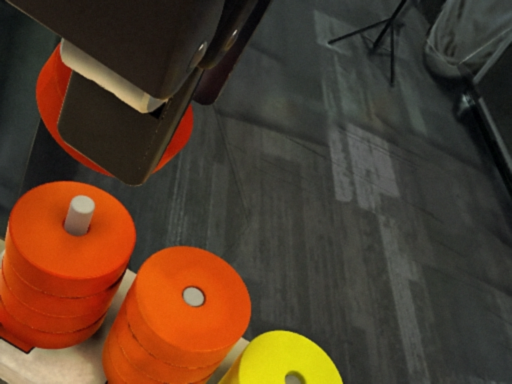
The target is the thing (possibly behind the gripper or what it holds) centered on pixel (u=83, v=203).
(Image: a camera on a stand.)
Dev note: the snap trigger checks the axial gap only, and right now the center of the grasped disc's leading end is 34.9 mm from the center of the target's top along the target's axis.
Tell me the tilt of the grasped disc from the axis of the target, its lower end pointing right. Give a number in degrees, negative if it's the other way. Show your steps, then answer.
Lower end at (109, 113)
10 mm back along its center line: (128, 91)
If it were straight, that would be at (118, 82)
The difference has a component of 12.2 px right
At about 4.38 px/mm, that's 12.2 / 4.38 = 2.8 mm
Its back end leans asin(2.8 / 10) = 16° that way, so its lower end points left
=> -16

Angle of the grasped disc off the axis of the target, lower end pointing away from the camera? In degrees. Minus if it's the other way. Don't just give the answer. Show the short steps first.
Lower end at (109, 113)
10 mm back along its center line: (128, 91)
If it were straight, that would be at (118, 82)
The difference has a component of 3.2 px towards the camera
At about 2.54 px/mm, that's 3.2 / 2.54 = 1.3 mm
Its back end leans asin(1.3 / 10) = 7° that way, so its lower end points away from the camera
=> 7
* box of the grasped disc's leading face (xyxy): [35, 51, 172, 179]
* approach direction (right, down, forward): [-0.39, 0.65, 0.65]
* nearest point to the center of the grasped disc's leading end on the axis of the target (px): (111, 114)
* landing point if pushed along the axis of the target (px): (81, 203)
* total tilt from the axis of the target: 18 degrees
